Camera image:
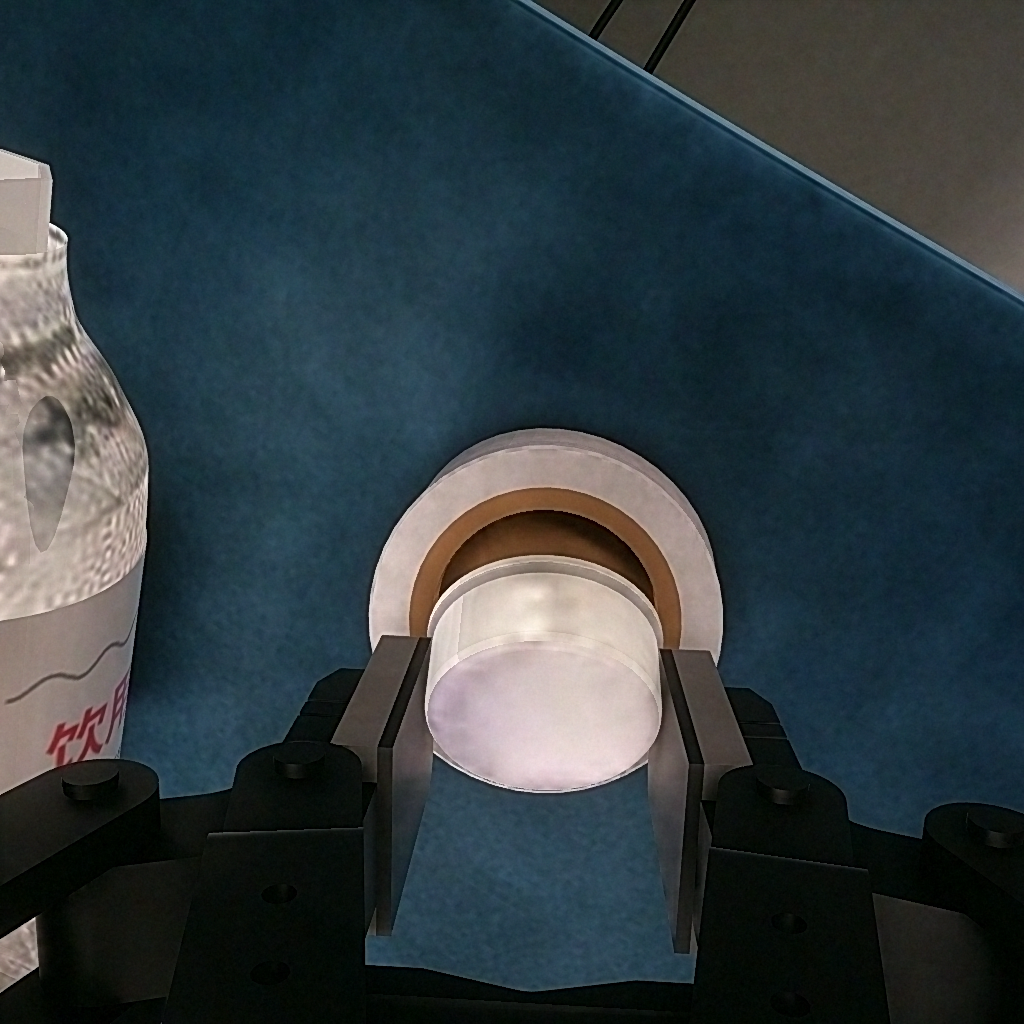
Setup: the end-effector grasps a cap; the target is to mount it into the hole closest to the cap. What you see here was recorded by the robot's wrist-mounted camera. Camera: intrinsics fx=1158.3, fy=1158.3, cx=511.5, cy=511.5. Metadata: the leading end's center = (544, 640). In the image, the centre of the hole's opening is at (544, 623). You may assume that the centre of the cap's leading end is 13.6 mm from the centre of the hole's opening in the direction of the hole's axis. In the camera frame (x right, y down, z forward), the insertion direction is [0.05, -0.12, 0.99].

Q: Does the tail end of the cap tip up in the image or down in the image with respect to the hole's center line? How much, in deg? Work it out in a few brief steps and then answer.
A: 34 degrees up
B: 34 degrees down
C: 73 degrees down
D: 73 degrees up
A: Leading end at (544, 640)
10 mm back along its center line: (542, 697)
If it were straight, that would be at (543, 658)
The difference has a component of 43.1 px down in the image
At about 7.72 px/mm, that's 43.1 / 7.72 = 5.6 mm
Its tail end leans asin(5.6 / 10) = 34° that way, so its leading end points up in the image
Final answer: B
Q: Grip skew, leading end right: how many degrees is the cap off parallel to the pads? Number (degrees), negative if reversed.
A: 0
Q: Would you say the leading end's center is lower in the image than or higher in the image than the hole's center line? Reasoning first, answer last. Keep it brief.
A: Leading end at (544, 640), hole at (544, 623)
Gap along the axis ≈ 13.6 mm
Pushed straight in, it lands at (546, 618)
Its miss has a component of 4.2 px up in the image
Scale that way ≈ 6.74 px/mm
Offset = 4.2 / 6.74 = 0.6 mm
Final answer: Higher
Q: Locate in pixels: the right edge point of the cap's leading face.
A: (662, 641)
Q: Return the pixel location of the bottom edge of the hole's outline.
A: (544, 733)
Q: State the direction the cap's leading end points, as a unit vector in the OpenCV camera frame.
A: [0.05, -0.65, 0.76]
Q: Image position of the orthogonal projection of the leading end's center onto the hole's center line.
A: (542, 644)
